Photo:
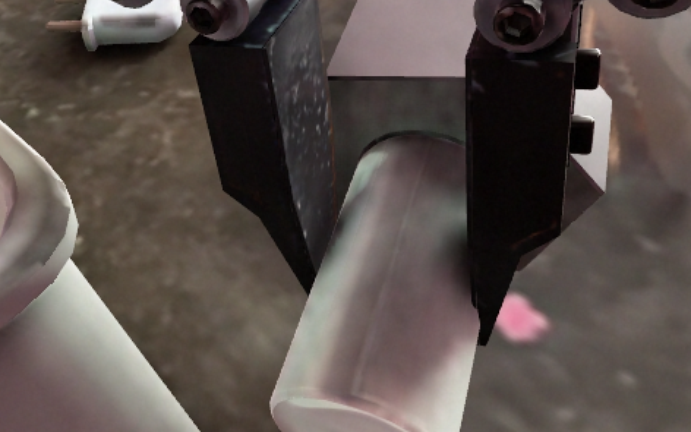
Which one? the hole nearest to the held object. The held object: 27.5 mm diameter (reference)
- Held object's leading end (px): [429, 183]
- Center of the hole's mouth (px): [429, 182]
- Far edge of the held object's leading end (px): [417, 224]
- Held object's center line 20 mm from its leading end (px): [405, 268]
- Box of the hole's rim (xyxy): [357, 129, 506, 229]
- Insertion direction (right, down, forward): [0.35, -0.71, 0.61]
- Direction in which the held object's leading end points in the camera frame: [0.36, -0.71, 0.61]
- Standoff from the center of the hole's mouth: 1.4 mm
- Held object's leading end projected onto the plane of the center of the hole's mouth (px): [430, 177]
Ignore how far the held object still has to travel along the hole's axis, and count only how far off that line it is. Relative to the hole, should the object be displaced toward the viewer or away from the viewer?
Away from the viewer
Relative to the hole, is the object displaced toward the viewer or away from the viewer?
Toward the viewer
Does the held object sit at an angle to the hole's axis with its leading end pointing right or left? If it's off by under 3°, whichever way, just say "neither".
neither
